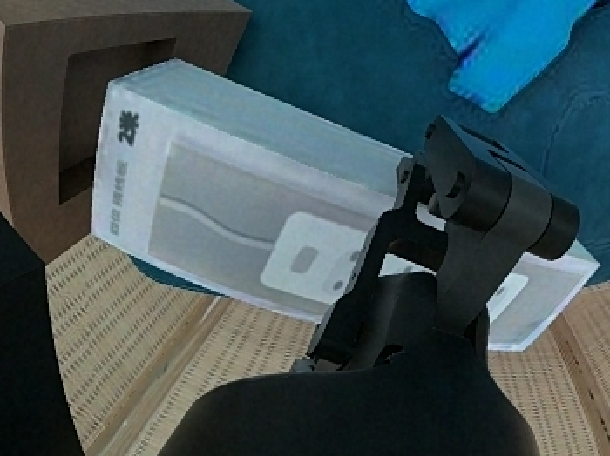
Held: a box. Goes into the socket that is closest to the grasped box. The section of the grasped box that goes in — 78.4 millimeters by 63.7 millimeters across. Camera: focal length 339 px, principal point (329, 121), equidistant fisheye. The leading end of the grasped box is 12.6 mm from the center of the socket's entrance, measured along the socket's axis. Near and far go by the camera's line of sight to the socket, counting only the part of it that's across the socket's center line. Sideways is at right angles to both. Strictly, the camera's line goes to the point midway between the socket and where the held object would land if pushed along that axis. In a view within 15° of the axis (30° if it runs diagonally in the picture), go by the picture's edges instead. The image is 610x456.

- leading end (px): (129, 141)
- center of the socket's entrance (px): (112, 119)
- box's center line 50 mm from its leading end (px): (219, 181)
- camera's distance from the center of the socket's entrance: 17.8 cm
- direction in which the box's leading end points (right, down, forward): [-0.91, -0.38, -0.14]
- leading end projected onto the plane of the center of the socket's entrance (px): (113, 127)
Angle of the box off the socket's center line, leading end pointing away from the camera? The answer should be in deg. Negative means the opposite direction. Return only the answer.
-7
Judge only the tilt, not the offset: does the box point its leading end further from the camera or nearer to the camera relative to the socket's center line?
nearer
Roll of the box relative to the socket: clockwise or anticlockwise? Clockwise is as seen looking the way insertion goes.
clockwise
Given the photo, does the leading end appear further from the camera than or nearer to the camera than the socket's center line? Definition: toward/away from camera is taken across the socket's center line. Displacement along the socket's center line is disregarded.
further
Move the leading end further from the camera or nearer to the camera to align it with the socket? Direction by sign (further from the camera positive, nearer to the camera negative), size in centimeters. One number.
-0.5
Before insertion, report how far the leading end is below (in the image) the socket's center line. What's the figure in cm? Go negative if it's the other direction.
0.3
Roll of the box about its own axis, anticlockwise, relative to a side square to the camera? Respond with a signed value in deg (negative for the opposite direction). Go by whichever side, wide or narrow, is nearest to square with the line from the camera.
32
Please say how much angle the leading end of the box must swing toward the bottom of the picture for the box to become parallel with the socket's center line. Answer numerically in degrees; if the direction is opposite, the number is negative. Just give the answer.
-13
